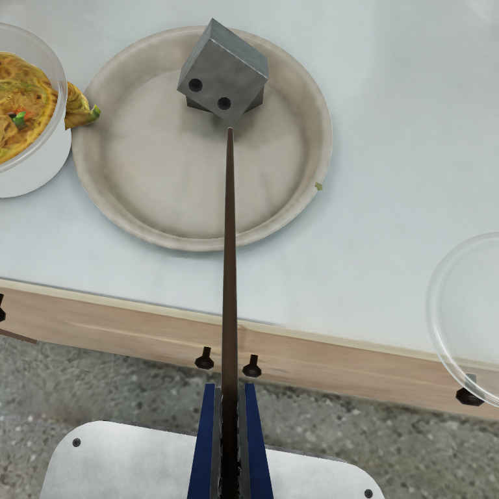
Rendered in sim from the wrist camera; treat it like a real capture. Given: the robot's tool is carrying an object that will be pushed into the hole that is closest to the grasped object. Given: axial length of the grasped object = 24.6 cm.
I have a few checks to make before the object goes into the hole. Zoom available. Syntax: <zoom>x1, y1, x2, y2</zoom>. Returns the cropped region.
<zoom>170, 70, 270, 170</zoom>
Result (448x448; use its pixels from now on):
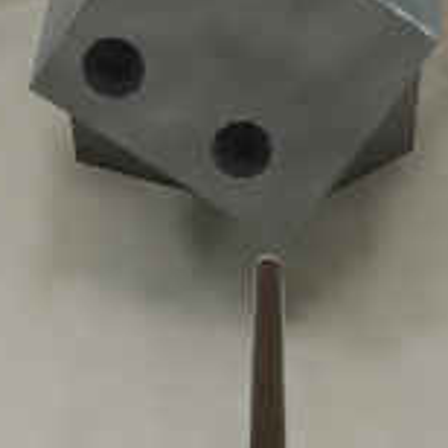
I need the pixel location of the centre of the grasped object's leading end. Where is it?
(268, 263)
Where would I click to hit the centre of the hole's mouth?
(242, 150)
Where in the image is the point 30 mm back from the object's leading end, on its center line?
(268, 403)
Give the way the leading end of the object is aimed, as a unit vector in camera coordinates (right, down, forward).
[-0.02, -0.79, 0.61]
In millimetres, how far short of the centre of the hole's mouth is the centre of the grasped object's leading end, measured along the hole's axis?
32.5 mm
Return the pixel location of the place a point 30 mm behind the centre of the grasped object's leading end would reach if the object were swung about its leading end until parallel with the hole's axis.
(264, 382)
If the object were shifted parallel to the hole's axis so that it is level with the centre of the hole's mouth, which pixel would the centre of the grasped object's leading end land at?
(271, 153)
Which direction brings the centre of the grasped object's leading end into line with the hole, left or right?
Left
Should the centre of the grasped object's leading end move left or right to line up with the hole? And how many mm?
Left, 4.7 mm
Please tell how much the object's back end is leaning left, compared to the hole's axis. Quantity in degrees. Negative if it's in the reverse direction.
-1.2
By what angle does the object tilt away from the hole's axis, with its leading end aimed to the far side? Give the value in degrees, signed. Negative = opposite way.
-6.6
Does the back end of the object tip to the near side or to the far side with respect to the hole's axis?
Far side
